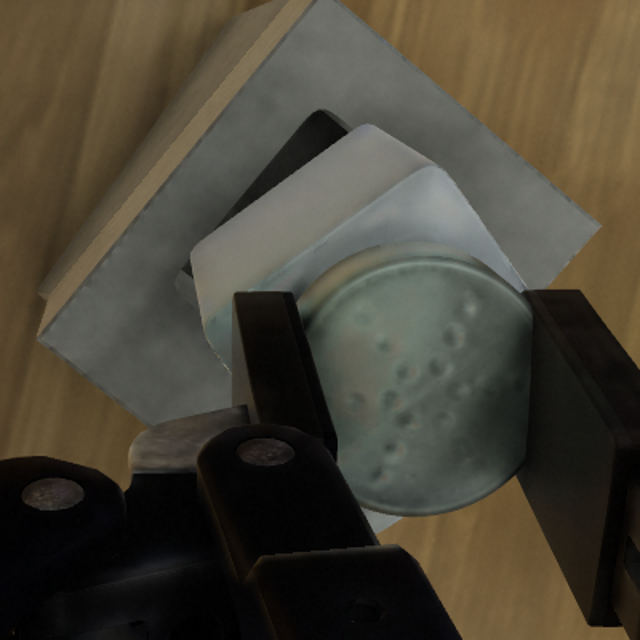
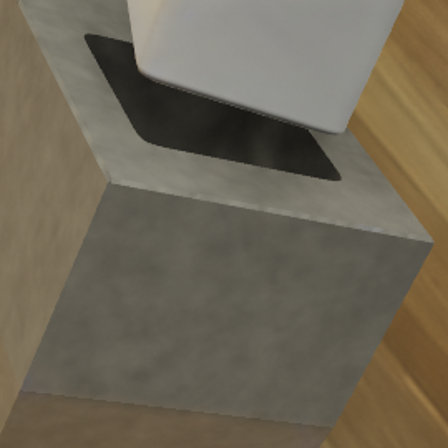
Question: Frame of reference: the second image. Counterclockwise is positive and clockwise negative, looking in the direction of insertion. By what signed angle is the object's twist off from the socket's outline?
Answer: -14°

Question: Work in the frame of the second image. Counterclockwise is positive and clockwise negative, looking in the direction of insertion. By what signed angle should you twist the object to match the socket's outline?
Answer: +14°
